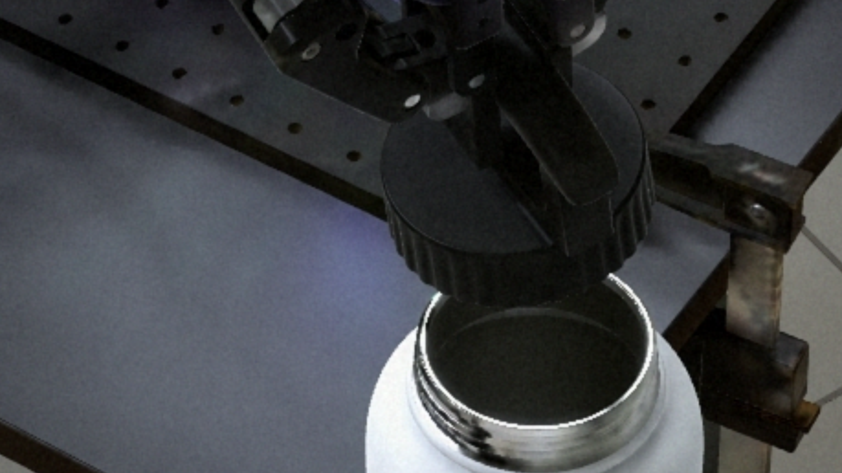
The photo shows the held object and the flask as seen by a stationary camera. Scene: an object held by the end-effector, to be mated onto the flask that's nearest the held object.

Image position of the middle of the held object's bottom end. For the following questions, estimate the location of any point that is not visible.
[520, 206]
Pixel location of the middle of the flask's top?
[536, 339]
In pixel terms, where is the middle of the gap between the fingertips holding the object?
[504, 118]
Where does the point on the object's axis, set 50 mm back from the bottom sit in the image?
[505, 79]
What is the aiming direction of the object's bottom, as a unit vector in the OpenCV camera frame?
[0.09, 0.64, 0.77]
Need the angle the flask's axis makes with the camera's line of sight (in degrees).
40 degrees
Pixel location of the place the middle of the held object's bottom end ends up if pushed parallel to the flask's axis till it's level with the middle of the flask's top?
[519, 299]
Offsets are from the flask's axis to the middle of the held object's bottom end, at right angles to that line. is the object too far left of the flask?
yes
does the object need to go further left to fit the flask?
no
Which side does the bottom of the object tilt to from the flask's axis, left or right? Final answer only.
right
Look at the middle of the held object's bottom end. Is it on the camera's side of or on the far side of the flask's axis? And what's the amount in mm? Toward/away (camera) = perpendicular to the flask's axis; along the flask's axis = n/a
far side, 14 mm
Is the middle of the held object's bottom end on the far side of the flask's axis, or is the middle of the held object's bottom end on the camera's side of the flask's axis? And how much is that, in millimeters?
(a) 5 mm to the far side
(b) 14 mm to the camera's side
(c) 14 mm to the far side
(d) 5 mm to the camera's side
c
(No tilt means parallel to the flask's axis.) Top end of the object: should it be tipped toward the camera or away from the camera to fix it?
away
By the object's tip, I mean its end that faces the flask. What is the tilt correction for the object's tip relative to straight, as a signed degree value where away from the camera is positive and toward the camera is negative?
-2°
